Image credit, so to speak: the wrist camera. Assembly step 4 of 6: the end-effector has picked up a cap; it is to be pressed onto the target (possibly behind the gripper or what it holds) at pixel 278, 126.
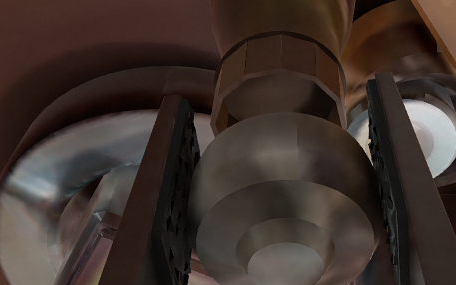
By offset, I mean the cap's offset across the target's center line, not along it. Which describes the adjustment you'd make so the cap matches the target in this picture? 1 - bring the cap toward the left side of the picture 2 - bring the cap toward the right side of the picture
1
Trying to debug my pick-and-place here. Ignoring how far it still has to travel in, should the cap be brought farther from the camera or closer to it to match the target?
Farther
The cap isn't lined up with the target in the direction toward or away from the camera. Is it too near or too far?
Too near
